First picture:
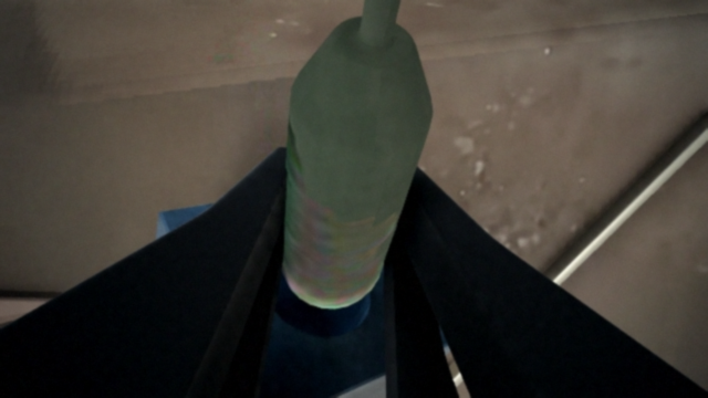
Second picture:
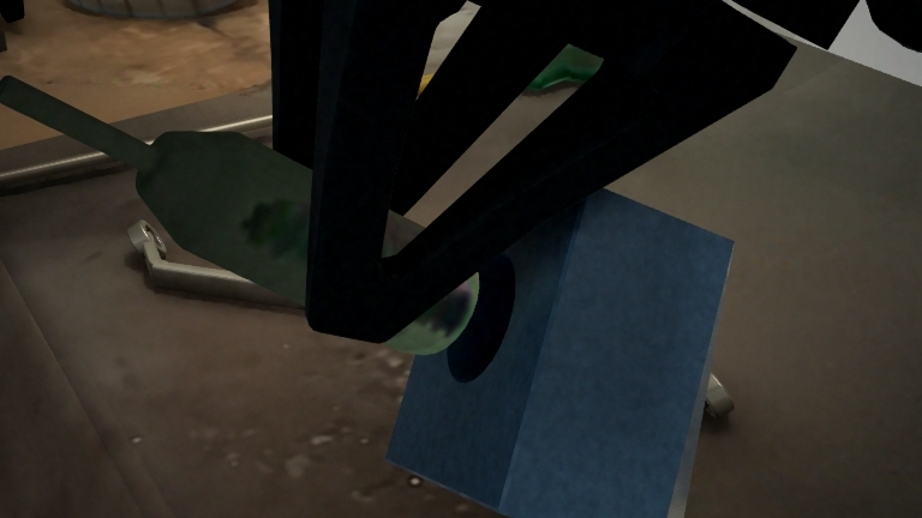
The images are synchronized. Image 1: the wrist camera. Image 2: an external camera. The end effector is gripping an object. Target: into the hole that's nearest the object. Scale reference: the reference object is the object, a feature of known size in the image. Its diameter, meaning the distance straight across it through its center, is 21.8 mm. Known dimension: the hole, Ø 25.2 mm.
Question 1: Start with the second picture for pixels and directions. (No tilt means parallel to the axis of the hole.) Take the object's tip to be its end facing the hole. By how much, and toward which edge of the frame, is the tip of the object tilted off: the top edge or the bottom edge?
6° toward the bottom edge
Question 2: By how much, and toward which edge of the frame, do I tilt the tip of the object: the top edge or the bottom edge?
6° toward the top edge
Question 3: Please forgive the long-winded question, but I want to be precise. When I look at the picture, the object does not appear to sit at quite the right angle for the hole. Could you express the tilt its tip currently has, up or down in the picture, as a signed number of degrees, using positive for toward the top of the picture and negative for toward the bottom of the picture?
-6°
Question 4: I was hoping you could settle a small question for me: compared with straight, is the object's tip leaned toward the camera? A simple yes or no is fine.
No
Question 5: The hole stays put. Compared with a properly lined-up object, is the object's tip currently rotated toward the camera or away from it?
The tip is rotated 15° away from the camera.
